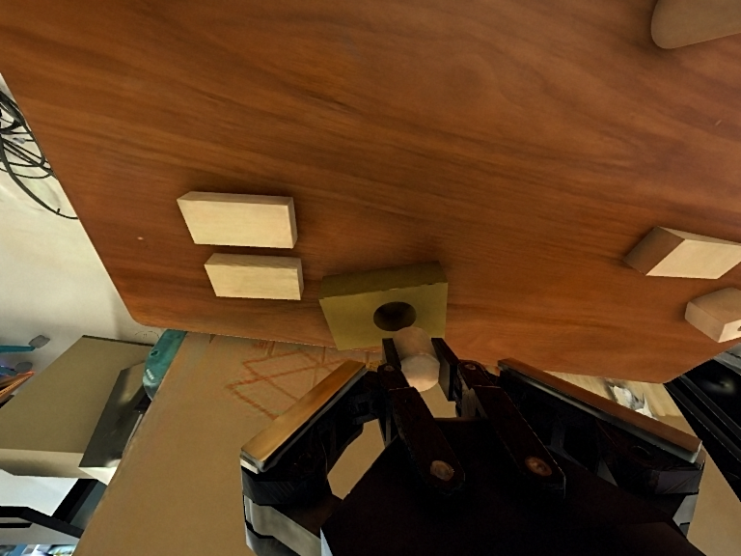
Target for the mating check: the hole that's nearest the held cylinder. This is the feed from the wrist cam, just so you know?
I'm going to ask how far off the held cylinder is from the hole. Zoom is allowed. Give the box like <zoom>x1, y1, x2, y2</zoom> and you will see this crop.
<zoom>330, 270, 470, 410</zoom>
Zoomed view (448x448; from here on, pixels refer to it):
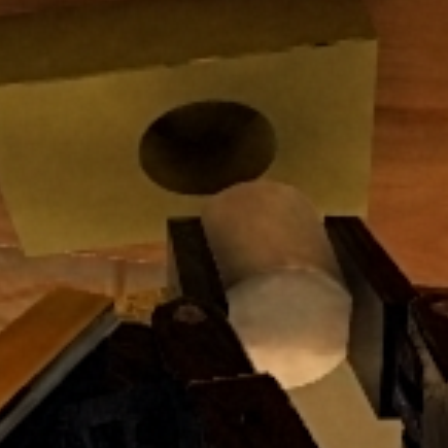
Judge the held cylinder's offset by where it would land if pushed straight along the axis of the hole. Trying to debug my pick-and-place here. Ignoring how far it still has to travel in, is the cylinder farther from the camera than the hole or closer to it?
Farther
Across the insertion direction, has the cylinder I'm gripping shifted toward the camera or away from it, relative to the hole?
It has shifted away from the camera.
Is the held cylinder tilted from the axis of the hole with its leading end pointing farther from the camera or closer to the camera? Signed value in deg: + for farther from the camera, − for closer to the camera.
+17
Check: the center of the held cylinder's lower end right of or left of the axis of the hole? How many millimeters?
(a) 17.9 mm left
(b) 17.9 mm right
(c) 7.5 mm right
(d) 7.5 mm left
c
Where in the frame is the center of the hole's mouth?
(207, 150)
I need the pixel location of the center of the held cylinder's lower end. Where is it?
(256, 235)
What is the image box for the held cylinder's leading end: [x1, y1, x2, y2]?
[191, 179, 321, 288]
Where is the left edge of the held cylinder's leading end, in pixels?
(191, 246)
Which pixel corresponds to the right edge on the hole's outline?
(277, 140)
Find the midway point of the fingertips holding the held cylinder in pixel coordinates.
(260, 259)
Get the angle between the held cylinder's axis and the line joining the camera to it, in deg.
37 degrees
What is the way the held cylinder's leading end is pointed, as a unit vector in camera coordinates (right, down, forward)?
[-0.03, -0.36, 0.93]
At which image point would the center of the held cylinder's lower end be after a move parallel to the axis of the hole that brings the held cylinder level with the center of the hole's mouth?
(245, 177)
